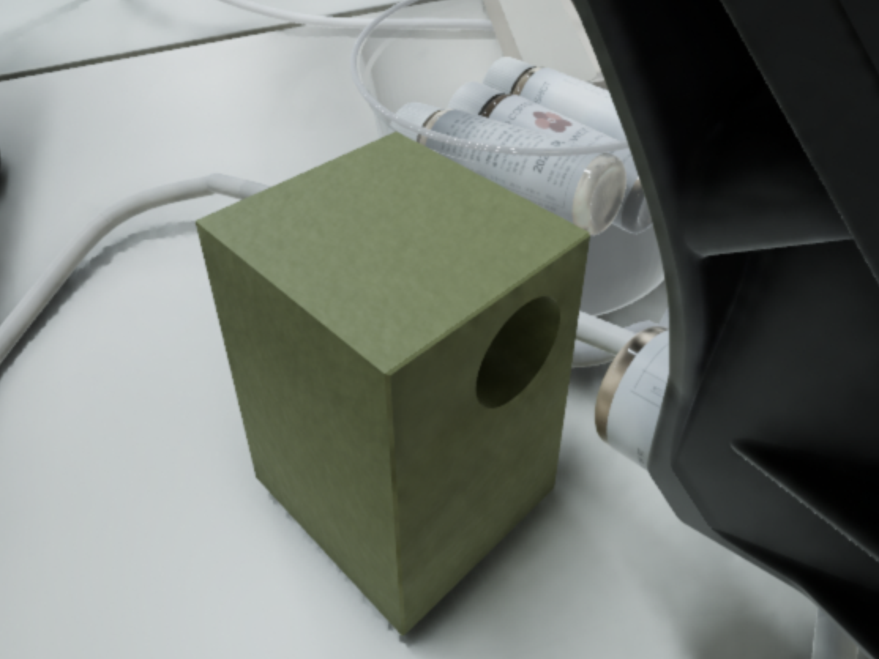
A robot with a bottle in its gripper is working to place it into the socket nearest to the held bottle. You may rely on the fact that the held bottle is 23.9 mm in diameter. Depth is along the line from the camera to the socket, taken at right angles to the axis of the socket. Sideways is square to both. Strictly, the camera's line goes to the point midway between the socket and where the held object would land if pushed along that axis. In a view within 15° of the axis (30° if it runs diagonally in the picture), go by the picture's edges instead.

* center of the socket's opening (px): [519, 352]
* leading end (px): [629, 381]
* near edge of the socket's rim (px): [494, 337]
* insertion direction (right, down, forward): [-0.72, -0.42, 0.56]
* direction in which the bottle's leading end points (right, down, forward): [-0.69, -0.33, 0.64]
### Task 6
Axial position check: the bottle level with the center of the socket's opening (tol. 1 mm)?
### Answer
no
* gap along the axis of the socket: 19.9 mm
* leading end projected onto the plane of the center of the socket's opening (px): [545, 327]
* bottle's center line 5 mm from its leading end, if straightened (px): [653, 396]
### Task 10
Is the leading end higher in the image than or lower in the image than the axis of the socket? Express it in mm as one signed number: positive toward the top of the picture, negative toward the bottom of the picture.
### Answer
6.8
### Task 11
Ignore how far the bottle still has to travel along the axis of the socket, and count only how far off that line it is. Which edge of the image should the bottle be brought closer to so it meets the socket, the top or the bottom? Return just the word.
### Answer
bottom
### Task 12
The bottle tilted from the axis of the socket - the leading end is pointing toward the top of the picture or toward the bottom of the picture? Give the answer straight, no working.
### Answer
down
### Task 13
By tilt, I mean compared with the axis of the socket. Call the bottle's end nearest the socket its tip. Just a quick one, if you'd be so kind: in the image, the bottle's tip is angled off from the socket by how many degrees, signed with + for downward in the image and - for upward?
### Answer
+3°
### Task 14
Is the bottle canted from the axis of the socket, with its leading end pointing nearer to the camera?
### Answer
no
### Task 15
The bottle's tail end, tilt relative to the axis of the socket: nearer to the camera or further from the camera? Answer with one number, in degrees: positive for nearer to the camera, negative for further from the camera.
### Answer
6
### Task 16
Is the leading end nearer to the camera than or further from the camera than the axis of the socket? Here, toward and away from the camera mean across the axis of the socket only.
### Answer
further
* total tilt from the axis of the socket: 7°
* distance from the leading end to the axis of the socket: 7.6 mm
